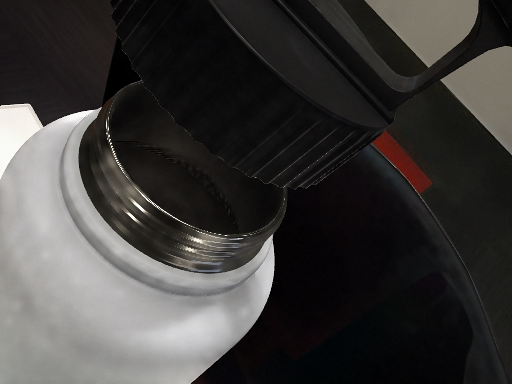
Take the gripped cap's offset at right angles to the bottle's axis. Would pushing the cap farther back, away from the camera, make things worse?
No
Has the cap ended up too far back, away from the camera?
No
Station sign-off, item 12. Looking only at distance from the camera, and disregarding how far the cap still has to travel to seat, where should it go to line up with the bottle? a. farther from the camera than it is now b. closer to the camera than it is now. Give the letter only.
a
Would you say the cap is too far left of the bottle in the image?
Yes
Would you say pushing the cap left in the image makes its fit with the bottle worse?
Yes
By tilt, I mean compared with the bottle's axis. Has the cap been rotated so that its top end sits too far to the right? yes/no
yes
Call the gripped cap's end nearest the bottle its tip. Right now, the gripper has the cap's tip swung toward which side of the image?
Left
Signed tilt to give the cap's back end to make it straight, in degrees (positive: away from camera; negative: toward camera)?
-5°
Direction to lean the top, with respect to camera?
Toward the camera.
